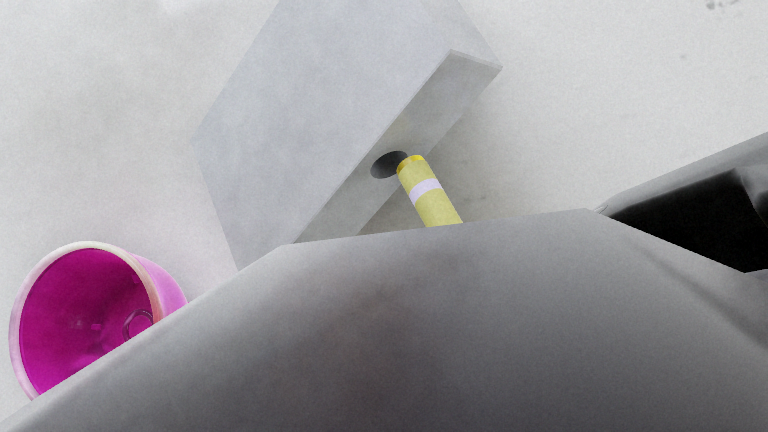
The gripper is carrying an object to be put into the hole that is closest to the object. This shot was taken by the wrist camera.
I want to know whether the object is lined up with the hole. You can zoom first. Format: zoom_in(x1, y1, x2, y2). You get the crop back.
zoom_in(280, 60, 470, 250)
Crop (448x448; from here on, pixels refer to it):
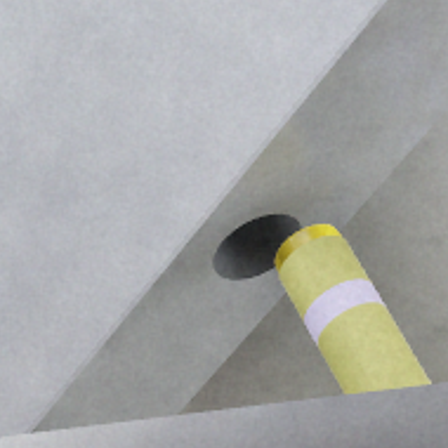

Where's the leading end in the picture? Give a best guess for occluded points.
(305, 246)

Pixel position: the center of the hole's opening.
(257, 247)

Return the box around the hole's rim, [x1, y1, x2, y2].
[212, 214, 301, 279]

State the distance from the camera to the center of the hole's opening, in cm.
20.4 cm

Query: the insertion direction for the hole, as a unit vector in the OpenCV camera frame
[-0.39, -0.77, 0.51]

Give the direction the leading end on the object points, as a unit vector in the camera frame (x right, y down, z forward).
[-0.41, -0.77, 0.48]

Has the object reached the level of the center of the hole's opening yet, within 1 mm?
No

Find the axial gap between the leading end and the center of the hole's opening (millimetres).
5.2 mm

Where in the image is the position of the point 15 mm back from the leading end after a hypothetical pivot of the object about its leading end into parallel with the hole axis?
(365, 356)

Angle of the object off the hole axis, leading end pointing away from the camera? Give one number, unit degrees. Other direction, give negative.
-2

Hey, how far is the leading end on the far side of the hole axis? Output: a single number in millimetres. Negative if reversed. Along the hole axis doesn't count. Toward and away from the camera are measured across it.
-3.8

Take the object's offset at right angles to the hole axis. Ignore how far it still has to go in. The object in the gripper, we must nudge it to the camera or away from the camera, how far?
Away from the camera, 3.8 mm.
